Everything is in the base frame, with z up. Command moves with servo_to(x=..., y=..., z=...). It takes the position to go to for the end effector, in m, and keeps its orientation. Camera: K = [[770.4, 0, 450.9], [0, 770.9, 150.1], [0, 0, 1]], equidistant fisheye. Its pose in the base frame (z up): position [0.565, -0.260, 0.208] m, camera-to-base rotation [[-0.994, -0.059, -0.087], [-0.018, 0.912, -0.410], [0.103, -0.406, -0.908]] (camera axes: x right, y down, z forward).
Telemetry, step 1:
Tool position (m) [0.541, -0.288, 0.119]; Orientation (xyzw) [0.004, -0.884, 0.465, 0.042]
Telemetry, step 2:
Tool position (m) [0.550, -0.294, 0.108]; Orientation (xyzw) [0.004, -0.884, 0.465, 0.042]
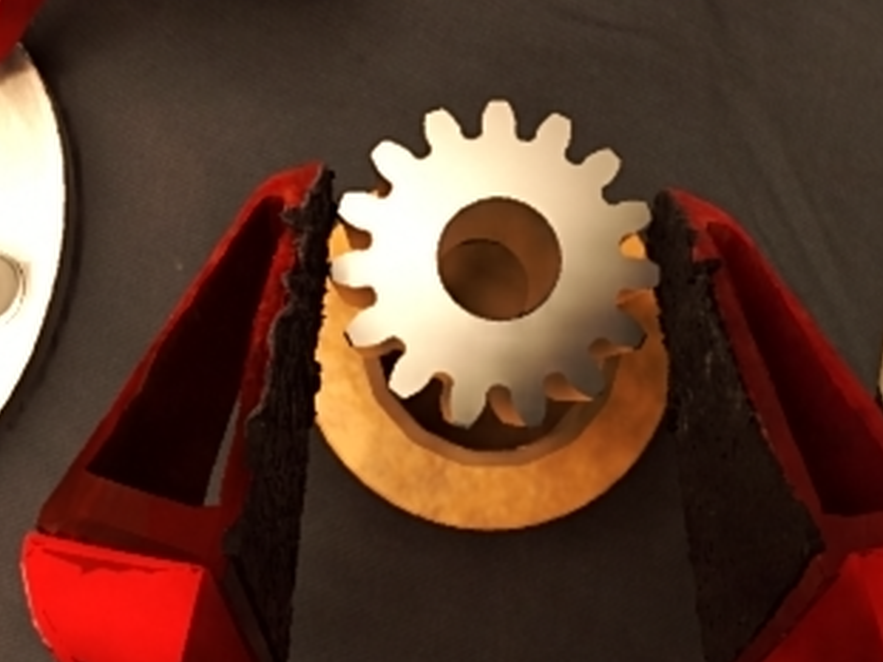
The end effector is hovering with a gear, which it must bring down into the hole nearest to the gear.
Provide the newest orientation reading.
[0.004, -0.884, 0.465, 0.042]

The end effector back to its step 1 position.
servo_to(x=0.541, y=-0.288, z=0.119)

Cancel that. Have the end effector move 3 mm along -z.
servo_to(x=0.550, y=-0.294, z=0.105)

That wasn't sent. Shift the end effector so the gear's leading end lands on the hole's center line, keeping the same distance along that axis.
servo_to(x=0.544, y=-0.291, z=0.108)
